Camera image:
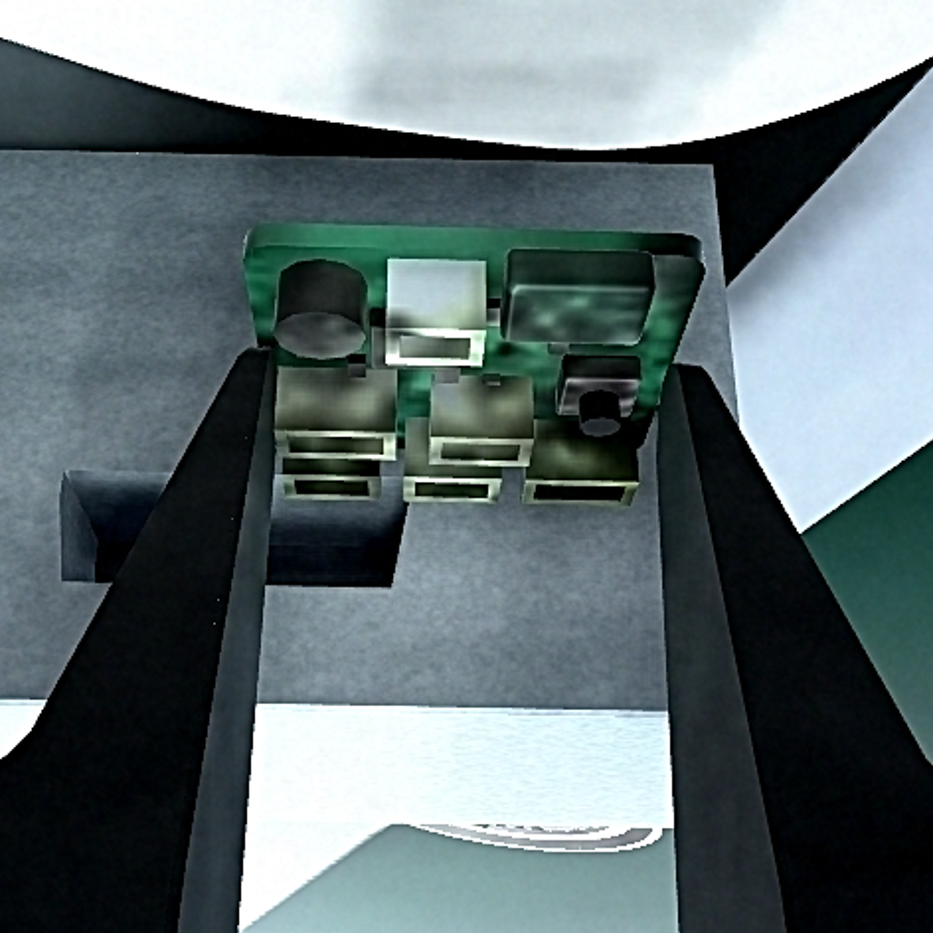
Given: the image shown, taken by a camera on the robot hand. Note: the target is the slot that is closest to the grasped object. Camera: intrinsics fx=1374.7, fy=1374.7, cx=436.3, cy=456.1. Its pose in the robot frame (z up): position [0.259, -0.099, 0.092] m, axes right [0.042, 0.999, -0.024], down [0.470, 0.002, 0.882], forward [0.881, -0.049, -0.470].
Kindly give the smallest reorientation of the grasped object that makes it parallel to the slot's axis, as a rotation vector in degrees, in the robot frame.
[0, -2, 1]
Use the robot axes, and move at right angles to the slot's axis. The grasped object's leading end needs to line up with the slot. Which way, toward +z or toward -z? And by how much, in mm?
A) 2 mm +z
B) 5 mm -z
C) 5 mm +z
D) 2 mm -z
B
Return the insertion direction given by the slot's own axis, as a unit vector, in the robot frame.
[1.00, -0.06, 0.00]
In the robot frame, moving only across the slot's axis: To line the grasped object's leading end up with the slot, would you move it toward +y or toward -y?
-y
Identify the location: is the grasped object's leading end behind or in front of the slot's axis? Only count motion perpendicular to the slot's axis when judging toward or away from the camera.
In front
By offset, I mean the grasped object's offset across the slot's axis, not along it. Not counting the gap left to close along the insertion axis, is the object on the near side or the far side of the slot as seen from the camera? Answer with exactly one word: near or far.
near
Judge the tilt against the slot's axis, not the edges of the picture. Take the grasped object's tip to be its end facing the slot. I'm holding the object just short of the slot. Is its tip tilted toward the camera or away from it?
Away from the camera.
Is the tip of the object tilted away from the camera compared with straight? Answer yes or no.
yes
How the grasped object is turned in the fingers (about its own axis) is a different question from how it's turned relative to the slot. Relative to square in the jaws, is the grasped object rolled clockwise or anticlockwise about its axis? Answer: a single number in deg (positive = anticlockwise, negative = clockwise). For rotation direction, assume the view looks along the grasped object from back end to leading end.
1
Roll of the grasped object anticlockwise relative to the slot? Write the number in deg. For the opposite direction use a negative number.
0
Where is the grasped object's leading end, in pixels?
x=457, y=469
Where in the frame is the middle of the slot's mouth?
x=231, y=527
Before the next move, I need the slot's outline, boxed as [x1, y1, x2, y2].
[59, 470, 408, 587]
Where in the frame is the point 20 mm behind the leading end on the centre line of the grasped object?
x=474, y=305
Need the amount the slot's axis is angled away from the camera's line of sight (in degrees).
26°
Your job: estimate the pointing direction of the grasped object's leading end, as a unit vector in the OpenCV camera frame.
[-0.03, 0.44, 0.90]
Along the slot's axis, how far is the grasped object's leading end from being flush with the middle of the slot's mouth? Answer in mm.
21 mm
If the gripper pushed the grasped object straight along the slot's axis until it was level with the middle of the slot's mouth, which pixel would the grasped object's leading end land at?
x=450, y=591
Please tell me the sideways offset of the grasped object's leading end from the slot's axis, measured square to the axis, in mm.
18 mm
